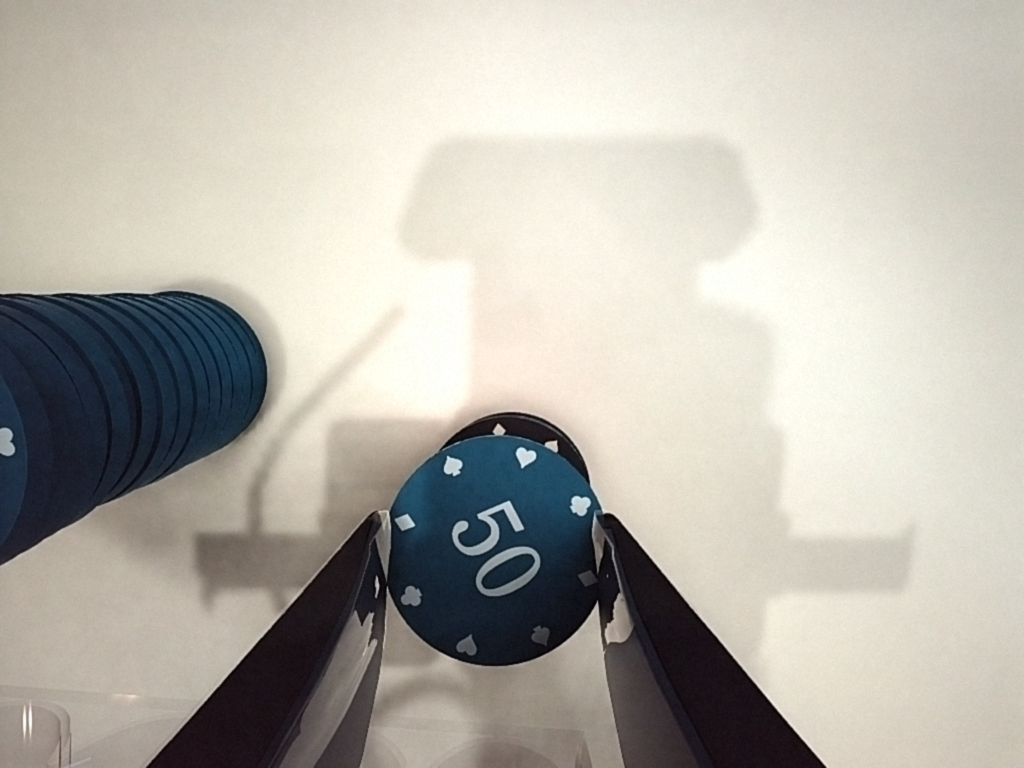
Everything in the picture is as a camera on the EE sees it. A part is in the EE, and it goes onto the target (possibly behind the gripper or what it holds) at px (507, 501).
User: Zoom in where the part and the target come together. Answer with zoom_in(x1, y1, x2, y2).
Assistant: zoom_in(310, 340, 700, 730)
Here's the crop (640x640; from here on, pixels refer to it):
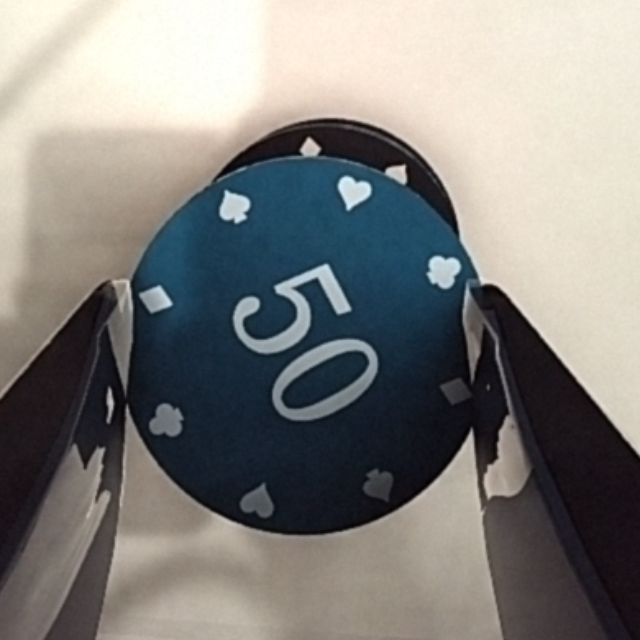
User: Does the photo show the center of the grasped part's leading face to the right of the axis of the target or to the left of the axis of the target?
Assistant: left
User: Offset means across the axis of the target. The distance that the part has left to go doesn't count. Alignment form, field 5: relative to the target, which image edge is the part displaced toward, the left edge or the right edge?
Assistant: Left edge
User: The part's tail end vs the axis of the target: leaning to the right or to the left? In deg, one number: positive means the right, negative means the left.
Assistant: +1
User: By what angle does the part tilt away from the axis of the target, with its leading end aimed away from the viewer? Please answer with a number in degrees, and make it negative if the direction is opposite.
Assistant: +6
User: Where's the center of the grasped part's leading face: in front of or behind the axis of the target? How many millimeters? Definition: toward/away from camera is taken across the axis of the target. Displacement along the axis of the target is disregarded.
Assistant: behind, 0.2 mm
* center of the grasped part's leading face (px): (306, 335)
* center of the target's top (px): (323, 265)
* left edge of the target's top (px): (182, 259)
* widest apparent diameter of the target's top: 280 px
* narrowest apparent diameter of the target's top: 269 px
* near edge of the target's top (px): (329, 126)
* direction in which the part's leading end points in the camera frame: [-0.03, 0.03, 1.00]
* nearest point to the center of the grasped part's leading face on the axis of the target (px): (321, 333)
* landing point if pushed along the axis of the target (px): (311, 266)
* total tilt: 6°
